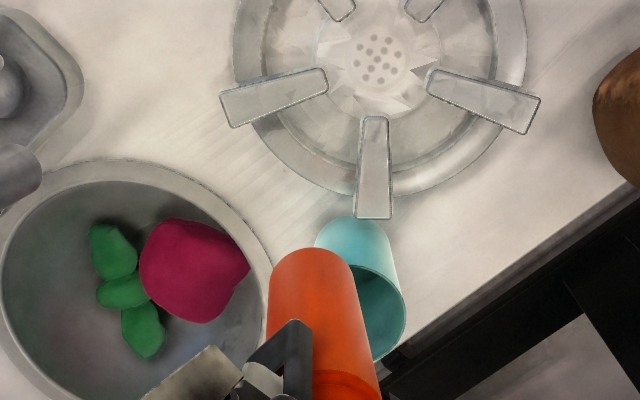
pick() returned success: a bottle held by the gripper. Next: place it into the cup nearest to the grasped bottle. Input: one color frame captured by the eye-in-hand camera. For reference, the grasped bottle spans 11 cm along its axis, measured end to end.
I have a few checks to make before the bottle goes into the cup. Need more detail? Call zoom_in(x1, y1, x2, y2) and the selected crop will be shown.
zoom_in(110, 50, 460, 400)
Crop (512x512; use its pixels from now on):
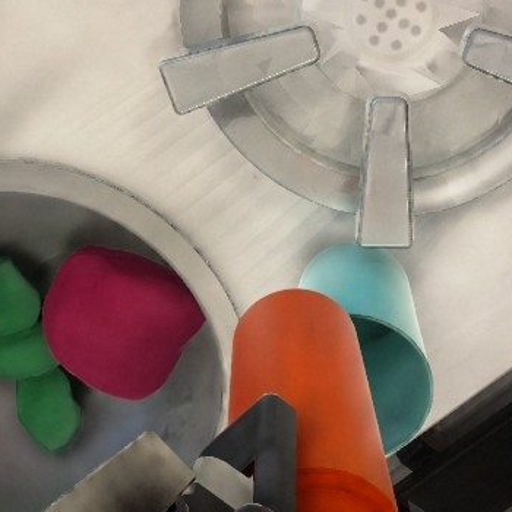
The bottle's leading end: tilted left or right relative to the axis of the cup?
left
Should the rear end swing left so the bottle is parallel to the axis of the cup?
yes
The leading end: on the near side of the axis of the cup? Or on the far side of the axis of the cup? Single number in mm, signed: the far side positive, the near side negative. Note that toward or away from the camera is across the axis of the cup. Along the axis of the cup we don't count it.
-16
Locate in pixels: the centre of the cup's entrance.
(349, 390)
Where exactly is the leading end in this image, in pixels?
(294, 343)
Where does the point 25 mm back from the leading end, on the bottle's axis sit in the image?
(298, 390)
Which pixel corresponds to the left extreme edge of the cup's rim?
(270, 381)
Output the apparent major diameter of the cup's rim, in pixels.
159 px
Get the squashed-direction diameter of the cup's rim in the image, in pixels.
139 px
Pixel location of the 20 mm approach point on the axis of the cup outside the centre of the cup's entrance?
(347, 428)
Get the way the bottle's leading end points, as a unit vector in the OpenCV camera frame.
[-0.05, -0.33, 0.94]
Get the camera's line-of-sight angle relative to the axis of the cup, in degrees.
30 degrees
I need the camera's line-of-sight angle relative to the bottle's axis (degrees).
27 degrees
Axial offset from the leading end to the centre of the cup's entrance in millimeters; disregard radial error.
6 mm
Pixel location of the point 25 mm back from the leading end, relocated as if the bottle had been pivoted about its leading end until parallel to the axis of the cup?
(286, 390)
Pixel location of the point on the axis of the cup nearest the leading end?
(348, 401)
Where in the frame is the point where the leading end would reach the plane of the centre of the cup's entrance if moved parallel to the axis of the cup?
(296, 333)
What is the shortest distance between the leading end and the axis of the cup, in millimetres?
23 mm
